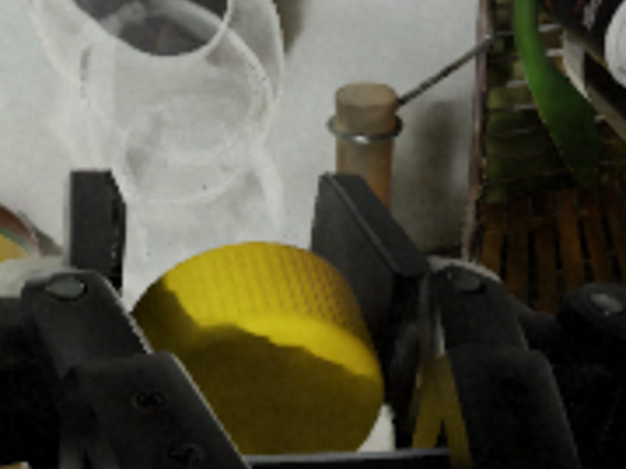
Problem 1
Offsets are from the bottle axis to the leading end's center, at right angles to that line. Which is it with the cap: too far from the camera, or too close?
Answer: Too close to the camera, 9.6 mm.

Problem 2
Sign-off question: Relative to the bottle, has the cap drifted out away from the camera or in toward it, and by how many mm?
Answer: In toward the camera, 9.6 mm
